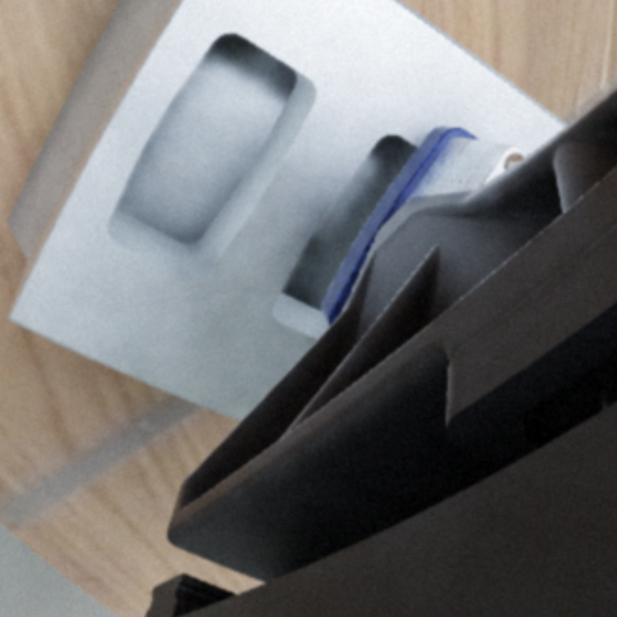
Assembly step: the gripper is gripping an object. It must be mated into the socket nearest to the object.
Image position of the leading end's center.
(417, 242)
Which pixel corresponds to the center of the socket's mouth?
(368, 248)
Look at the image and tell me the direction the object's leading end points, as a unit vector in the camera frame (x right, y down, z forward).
[-0.28, -0.08, 0.96]
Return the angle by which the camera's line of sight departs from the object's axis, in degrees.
21 deg
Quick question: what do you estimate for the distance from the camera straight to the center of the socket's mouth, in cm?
16.5 cm
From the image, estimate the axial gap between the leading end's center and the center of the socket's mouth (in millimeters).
7.1 mm
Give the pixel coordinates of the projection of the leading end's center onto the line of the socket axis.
(378, 259)
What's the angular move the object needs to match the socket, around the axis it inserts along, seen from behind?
2 degrees counterclockwise
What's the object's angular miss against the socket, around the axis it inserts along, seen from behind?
2 degrees clockwise
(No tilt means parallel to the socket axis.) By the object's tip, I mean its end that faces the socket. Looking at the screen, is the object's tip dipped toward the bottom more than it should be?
Yes
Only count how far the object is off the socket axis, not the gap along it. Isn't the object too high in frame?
Yes
